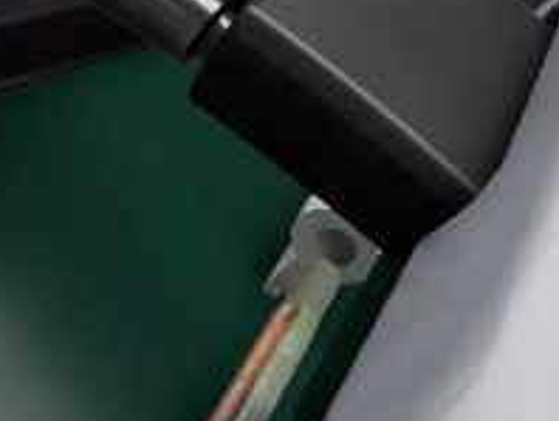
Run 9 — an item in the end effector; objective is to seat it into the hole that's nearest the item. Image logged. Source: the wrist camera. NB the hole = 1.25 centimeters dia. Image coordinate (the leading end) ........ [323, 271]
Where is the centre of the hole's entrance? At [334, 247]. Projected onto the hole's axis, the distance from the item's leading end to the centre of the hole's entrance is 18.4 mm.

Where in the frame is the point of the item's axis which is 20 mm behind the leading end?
[291, 327]

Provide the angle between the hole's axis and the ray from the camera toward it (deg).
40

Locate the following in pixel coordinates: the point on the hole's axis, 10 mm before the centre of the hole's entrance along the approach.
[322, 269]

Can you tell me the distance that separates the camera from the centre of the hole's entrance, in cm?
21.1 cm

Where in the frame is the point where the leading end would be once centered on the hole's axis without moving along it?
[311, 288]

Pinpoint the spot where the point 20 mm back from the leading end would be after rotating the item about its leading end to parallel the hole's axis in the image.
[294, 323]

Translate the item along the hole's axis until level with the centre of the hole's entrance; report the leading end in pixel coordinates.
[346, 230]

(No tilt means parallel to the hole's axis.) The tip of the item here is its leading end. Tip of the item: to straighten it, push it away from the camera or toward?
Away

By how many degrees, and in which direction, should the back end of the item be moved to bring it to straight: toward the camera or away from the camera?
5°, toward the camera

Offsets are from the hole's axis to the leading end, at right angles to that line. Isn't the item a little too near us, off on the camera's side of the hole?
Yes

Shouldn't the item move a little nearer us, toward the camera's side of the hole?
No
